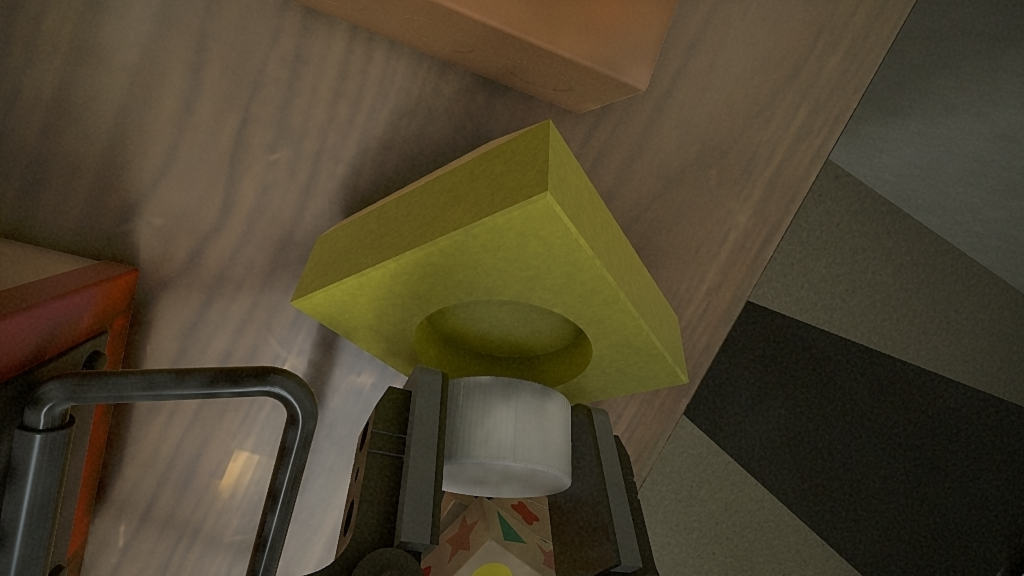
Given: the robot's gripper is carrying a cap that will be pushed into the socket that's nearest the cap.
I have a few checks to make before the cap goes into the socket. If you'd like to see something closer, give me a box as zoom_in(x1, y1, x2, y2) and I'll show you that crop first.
zoom_in(350, 200, 660, 510)
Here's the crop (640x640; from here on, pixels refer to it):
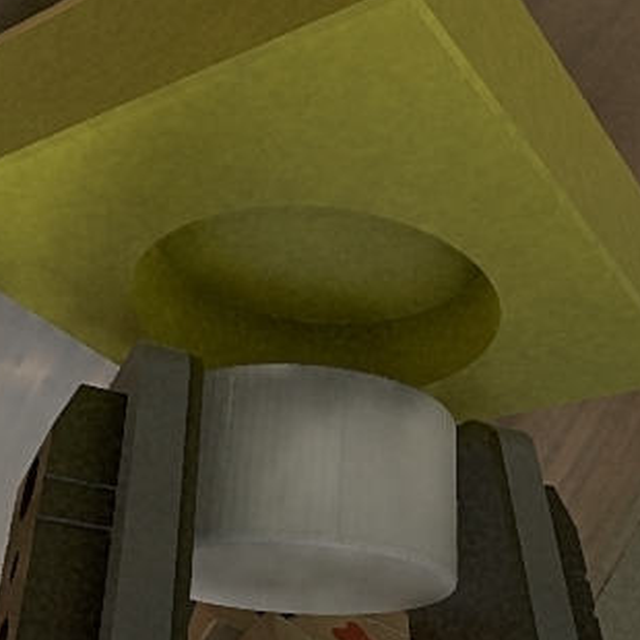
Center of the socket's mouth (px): (314, 315)
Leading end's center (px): (303, 423)
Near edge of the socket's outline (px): (324, 206)
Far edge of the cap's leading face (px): (299, 469)
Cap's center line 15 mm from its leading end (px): (294, 551)
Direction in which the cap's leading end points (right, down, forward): [0.05, -0.84, 0.55]
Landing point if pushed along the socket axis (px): (308, 367)
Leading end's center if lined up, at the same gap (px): (308, 374)

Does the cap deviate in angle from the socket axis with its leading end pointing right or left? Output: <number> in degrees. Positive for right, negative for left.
-1.1

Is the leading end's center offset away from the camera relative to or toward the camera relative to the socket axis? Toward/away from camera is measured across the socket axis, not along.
Away

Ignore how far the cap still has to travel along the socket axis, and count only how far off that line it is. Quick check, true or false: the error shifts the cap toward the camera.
False

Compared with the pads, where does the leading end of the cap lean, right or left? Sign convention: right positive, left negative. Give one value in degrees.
-0.1

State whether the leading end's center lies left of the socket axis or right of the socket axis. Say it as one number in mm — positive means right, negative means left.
0

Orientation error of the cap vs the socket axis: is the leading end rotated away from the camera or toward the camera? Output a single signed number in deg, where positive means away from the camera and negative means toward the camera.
-4.5
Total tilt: 4.6°
